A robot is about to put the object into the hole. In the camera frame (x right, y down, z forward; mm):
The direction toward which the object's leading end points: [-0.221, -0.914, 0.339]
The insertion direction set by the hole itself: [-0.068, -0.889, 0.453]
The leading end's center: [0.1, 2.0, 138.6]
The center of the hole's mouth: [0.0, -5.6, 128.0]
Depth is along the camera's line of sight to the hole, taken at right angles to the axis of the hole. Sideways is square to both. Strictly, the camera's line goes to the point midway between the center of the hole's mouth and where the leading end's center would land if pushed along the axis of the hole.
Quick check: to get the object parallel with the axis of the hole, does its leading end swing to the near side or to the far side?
far side
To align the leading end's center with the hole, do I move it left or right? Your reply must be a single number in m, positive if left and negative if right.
-0.0005
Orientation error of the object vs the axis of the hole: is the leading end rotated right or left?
left
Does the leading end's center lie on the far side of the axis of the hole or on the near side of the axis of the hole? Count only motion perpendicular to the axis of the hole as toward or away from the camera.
far side
